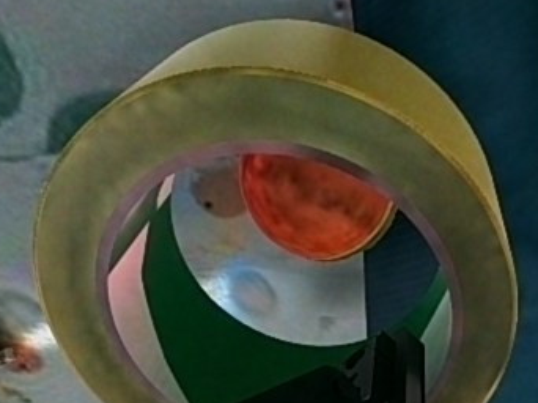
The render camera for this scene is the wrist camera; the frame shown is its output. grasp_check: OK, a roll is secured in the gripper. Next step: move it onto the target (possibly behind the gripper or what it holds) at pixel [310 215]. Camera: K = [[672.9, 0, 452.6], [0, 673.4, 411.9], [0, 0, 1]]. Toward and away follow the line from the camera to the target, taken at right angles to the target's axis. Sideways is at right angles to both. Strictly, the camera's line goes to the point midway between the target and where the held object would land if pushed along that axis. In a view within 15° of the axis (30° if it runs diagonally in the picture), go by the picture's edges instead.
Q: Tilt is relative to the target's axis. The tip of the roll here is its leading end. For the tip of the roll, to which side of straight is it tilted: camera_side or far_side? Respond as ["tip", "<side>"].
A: ["tip", "far_side"]

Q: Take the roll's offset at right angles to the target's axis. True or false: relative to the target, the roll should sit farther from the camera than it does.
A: False

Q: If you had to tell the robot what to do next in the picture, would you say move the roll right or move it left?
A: I'd say move it left.
